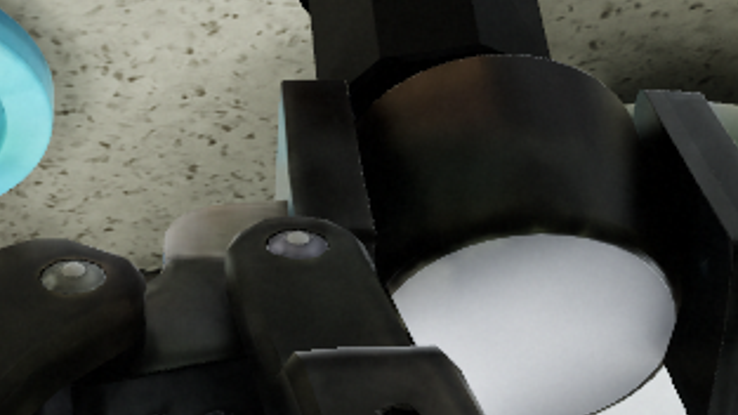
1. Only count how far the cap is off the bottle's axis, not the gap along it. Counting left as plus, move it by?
4.5 mm

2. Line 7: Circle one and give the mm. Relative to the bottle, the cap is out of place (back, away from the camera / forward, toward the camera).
Back, away from the camera, 2.3 mm

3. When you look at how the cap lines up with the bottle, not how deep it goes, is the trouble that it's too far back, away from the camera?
Yes

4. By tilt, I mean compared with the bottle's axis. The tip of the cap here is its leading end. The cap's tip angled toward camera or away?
away

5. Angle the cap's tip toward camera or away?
toward

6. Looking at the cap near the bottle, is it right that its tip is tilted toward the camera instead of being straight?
No
